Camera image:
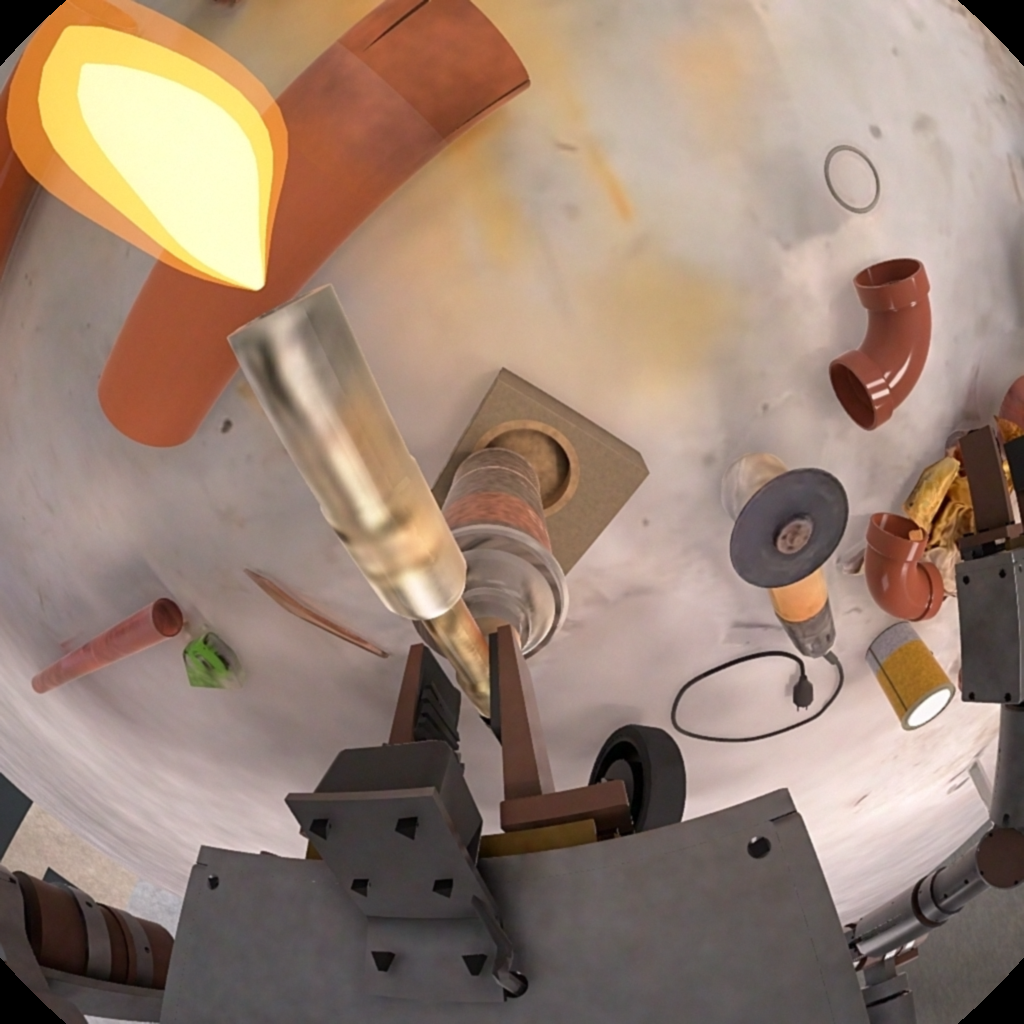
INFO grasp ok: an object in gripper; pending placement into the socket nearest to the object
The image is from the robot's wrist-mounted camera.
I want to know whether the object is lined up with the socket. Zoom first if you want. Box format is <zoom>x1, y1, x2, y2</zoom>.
<zoom>260, 370, 710, 820</zoom>
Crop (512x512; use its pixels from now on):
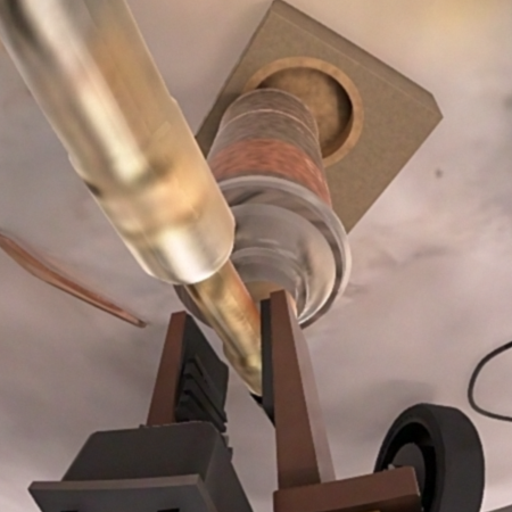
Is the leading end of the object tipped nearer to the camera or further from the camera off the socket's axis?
further
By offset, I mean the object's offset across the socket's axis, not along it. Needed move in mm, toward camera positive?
15 mm
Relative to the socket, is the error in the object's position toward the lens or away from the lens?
Away from the lens
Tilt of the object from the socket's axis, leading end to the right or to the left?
left
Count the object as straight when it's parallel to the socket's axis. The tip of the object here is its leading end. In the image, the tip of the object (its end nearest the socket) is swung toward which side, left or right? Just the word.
left
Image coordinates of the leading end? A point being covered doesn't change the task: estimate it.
(268, 136)
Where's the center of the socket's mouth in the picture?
(300, 116)
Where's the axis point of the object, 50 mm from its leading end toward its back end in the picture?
(265, 162)
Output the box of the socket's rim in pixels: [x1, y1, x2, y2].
[247, 66, 353, 163]
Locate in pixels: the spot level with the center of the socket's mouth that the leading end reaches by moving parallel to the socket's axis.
(269, 132)
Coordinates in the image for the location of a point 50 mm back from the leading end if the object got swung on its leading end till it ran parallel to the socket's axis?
(260, 175)
